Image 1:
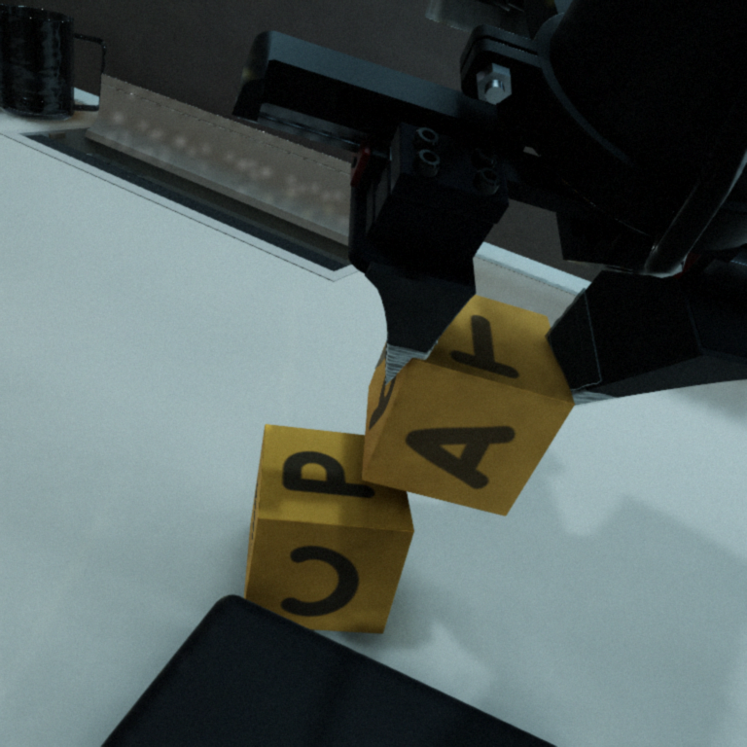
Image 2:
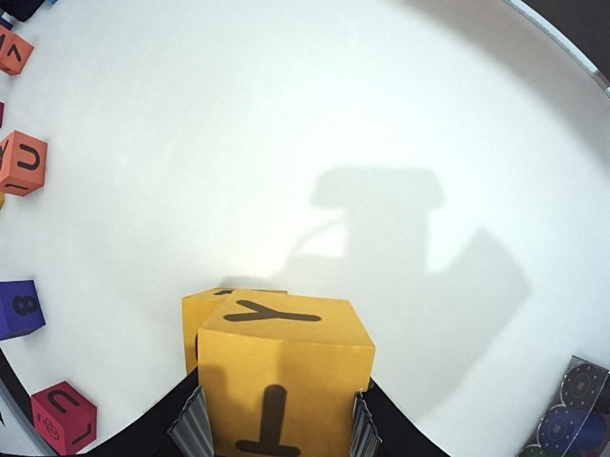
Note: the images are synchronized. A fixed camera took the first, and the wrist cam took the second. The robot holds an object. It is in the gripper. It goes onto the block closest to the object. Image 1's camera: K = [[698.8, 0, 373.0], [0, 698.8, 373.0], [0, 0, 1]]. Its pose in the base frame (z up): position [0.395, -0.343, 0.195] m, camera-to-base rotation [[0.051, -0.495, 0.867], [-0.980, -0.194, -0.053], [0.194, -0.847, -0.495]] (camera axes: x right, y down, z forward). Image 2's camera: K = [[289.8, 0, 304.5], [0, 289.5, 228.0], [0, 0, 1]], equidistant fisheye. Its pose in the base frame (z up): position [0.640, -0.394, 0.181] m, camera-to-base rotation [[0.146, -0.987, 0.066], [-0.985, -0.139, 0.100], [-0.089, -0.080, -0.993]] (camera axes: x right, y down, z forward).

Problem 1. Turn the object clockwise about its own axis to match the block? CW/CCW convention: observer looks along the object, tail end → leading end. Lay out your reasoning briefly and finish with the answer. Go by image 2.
Across its leading end, its midline runs from (233, 339) to (341, 350)
Matched to the block, that would run from (233, 344) to (342, 345)
So it's rolled about 6° clockwise
=> No
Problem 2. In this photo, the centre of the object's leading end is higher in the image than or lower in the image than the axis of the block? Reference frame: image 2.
Higher
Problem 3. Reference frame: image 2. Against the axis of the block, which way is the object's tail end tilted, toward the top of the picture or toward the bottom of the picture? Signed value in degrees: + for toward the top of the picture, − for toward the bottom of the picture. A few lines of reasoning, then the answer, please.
Leading end at (287, 346)
30 mm back along its center line: (283, 380)
If it were straight, that would be at (274, 372)
The difference has a component of 8.2 px toward the bottom of the picture
At about 2.47 px/mm, that's 8.2 / 2.47 = 3.3 mm
Its tail end leans asin(3.3 / 30) = 6° that way, so its leading end points toward the top of the picture
=> -6
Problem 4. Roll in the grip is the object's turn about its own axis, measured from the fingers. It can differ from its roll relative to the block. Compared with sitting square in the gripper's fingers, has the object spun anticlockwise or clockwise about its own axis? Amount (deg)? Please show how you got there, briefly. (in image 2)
Across its leading end, its midline runs from (233, 339) to (341, 350)
Square in the fingers, that would run from (233, 344) to (342, 345)
So it's rolled about 6° clockwise
=> Clockwise, 6°
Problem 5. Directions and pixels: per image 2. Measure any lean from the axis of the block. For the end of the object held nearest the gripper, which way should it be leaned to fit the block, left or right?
left
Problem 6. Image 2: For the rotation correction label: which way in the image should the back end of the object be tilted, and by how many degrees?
Left, 6°
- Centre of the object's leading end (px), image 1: (432, 447)
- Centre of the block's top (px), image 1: (334, 473)
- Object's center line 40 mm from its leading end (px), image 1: (475, 358)
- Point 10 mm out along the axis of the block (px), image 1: (339, 449)
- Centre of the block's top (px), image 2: (225, 347)
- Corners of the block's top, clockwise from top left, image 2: (180, 297), (272, 303), (274, 395), (186, 383)
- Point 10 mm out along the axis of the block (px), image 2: (218, 354)
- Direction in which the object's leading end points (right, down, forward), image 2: [-0.01, -0.03, 1.00]
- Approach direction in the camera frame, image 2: [0.09, 0.08, 0.99]
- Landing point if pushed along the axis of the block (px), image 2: (290, 339)
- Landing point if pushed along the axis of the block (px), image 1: (425, 469)
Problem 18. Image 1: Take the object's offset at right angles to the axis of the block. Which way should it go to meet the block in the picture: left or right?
Left
